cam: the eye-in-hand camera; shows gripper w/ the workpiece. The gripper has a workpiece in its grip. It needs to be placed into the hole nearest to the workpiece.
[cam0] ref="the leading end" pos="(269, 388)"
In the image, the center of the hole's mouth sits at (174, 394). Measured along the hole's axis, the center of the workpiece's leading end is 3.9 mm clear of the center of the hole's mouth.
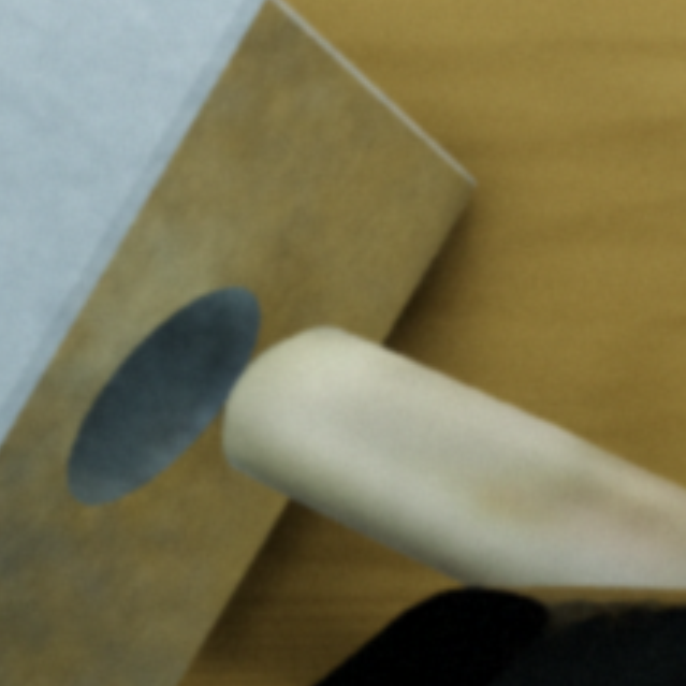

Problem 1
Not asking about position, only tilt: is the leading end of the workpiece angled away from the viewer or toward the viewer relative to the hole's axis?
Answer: Away
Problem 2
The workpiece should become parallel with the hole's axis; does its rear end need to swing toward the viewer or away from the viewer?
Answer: Away
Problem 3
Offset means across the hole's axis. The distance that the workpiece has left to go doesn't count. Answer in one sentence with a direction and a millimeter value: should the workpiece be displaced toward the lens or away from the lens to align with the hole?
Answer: It should be displaced 2.0 mm toward the lens.
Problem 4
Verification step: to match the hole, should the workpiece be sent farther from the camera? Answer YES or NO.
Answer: NO
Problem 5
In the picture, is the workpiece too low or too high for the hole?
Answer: It's too high in the picture.
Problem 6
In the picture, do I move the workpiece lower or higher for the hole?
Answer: Move it lower in the picture.
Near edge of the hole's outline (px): (114, 371)
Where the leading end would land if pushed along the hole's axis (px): (212, 362)
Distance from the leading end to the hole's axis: 3.9 mm
